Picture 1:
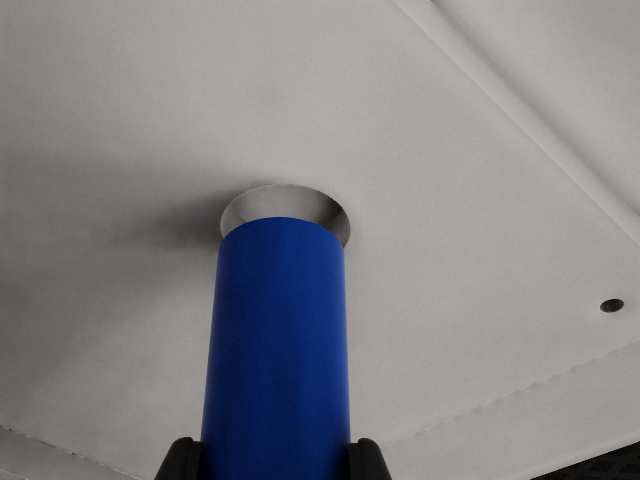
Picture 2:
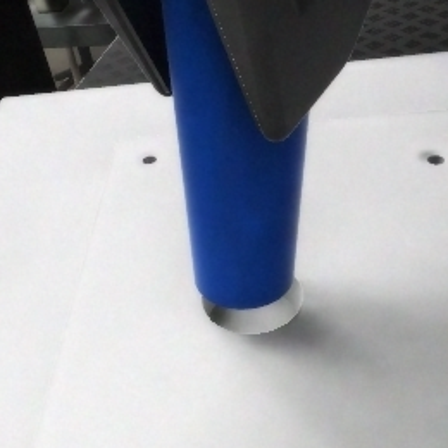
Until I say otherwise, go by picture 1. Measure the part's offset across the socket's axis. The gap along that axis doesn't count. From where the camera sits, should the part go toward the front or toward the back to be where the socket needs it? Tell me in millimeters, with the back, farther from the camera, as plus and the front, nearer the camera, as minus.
+2.0 mm
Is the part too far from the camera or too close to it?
Too close to the camera, by 2.0 mm.
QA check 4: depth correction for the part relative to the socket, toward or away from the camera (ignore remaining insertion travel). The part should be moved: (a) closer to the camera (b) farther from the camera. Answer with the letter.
b
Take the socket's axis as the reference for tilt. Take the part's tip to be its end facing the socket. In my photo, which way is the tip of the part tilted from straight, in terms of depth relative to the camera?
Toward the camera
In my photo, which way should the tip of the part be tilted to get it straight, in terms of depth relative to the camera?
Away from the camera
